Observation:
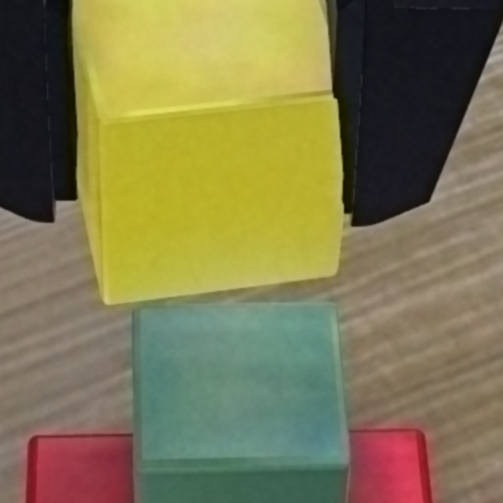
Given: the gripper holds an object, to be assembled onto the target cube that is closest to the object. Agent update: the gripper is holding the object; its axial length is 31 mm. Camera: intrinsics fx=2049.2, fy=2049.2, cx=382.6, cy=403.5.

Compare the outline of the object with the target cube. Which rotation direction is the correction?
Clockwise

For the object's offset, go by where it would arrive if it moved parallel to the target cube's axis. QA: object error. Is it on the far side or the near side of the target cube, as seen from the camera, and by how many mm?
Far side, 0.9 mm

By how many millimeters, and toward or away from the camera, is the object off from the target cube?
0.9 mm away from the camera.

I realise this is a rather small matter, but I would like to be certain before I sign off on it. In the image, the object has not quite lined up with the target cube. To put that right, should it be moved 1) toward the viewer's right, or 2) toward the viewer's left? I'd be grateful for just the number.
1

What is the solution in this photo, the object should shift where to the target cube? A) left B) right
B

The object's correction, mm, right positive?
5.3 mm

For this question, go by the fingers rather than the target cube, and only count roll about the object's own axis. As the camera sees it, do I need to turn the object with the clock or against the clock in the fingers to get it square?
with

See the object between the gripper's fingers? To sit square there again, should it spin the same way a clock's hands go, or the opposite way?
It should spin the same way as a clock's hands, by 10°.

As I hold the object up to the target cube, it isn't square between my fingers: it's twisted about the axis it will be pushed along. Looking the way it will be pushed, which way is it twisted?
Counterclockwise
